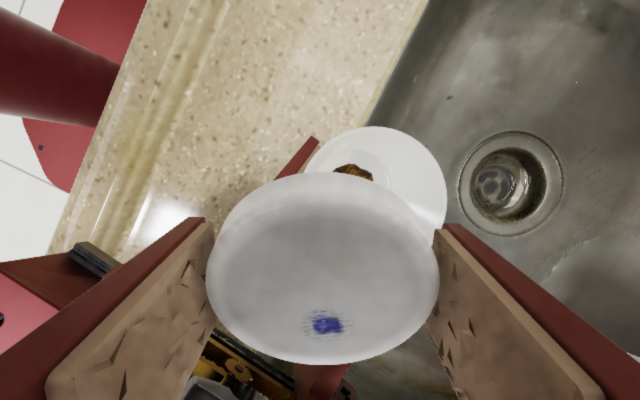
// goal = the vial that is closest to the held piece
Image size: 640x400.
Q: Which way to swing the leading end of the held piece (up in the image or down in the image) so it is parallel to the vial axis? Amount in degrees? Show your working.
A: Leading end at (322, 264)
10 mm back along its center line: (322, 302)
If it were straight, that would be at (322, 283)
The difference has a component of 21.3 px down in the image
At about 5.31 px/mm, that's 21.3 / 5.31 = 4.0 mm
Its back end leans asin(4.0 / 10) = 24° that way, so its leading end points up in the image
Final answer: down, 24 degrees
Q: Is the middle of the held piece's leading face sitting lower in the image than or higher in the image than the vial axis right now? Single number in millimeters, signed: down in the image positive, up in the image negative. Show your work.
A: Leading end at (322, 264), vial at (372, 202)
Gap along the axis ≈ 18.2 mm
Pushed straight on, it lands at (321, 242)
Its miss has a component of 39.9 px down in the image
Scale that way ≈ 3.72 px/mm
Offset = 39.9 / 3.72 = 10.7 mm
Final answer: 10.7
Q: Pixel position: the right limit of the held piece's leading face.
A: (426, 265)
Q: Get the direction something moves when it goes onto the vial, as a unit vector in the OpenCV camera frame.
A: [0.00, -0.12, 0.99]
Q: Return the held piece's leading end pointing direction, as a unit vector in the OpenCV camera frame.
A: [0.01, -0.51, 0.86]
